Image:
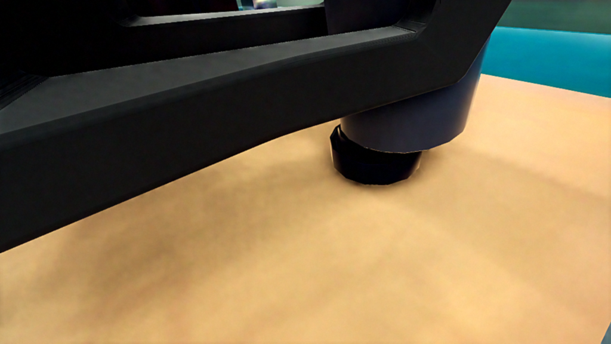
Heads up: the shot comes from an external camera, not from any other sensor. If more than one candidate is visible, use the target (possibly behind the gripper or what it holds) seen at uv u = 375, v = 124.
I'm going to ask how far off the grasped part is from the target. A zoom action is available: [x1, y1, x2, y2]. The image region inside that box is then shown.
[310, 0, 550, 240]
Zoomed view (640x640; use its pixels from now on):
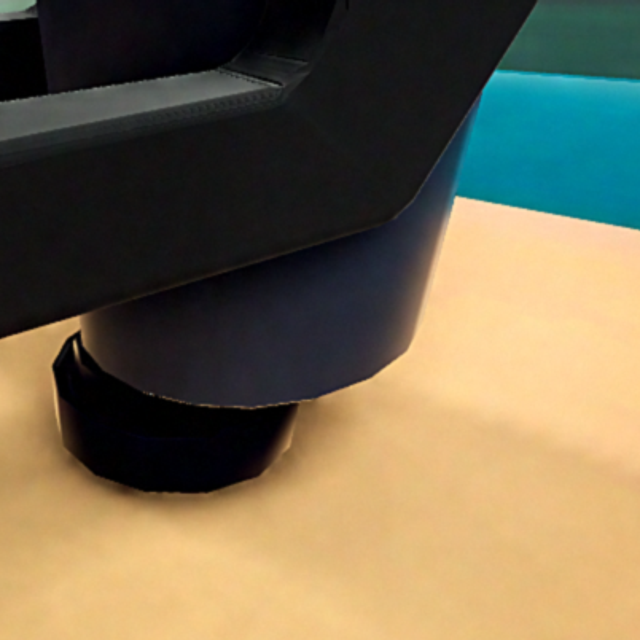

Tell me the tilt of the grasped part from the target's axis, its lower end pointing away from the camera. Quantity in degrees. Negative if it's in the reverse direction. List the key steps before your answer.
Lower end at [237, 312]
20 mm back along its center line: [247, 88]
If it were straight, that would be at [265, 83]
The difference has a component of 2.5 px nearer to the camera
At about 3.52 px/mm, that's 2.5 / 3.52 = 0.7 mm
Its rear end leans asin(0.7 / 20) = 2° that way, so its lower end points further from the camera
Final answer: 2

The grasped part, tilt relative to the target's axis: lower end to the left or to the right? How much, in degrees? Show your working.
Lower end at [237, 312]
20 mm back along its center line: [247, 88]
If it were straight, that would be at [265, 83]
The difference has a component of 18.0 px to the left
At about 13.86 px/mm, that's 18.0 / 13.86 = 1.3 mm
Its rear end leans asin(1.3 / 20) = 4° that way, so its lower end points to the right
Final answer: 4 degrees right

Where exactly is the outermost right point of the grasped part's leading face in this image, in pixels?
[419, 306]

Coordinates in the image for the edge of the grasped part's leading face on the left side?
[81, 318]

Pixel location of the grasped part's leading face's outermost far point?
[239, 239]

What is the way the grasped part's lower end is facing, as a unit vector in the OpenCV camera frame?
[0.21, 0.72, 0.66]

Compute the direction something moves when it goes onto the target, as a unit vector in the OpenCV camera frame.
[0.14, 0.74, 0.65]

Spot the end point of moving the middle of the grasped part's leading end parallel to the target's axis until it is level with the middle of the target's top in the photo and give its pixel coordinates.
[235, 327]
